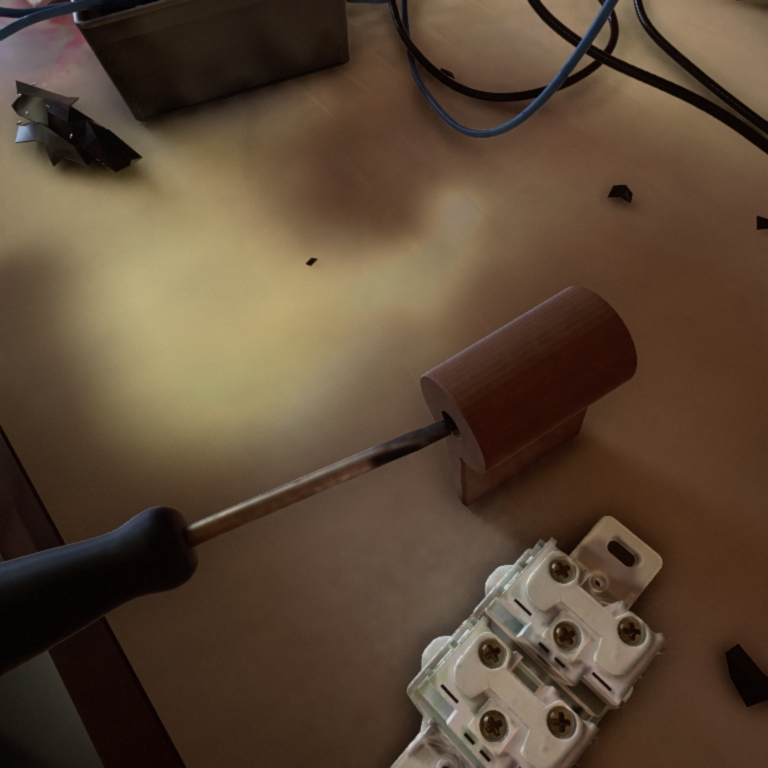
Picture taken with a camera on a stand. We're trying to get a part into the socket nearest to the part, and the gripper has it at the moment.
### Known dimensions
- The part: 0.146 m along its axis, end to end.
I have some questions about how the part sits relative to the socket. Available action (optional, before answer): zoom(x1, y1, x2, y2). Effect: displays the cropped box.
zoom(310, 390, 500, 580)
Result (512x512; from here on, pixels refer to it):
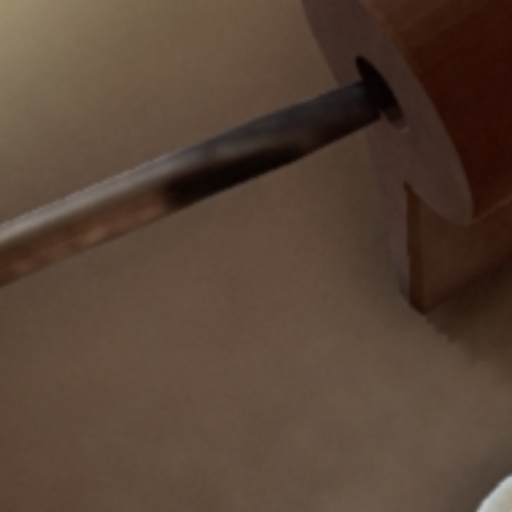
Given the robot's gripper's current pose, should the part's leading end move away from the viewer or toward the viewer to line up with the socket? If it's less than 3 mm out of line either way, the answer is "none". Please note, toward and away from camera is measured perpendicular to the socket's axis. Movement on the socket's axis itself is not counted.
none
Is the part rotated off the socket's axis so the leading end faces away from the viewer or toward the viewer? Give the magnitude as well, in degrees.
0 degrees
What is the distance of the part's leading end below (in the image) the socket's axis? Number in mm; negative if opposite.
-0.1
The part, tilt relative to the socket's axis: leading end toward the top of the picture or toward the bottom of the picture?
Down
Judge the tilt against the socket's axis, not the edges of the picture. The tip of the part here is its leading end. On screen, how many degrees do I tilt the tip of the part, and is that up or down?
9°, up
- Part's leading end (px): (371, 98)
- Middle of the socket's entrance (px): (381, 94)
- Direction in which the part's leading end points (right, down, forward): [0.92, -0.37, 0.14]
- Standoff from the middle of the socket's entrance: 1.0 mm
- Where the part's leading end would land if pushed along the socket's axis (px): (381, 92)
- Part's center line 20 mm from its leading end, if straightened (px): (175, 221)
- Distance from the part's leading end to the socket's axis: 0.4 mm
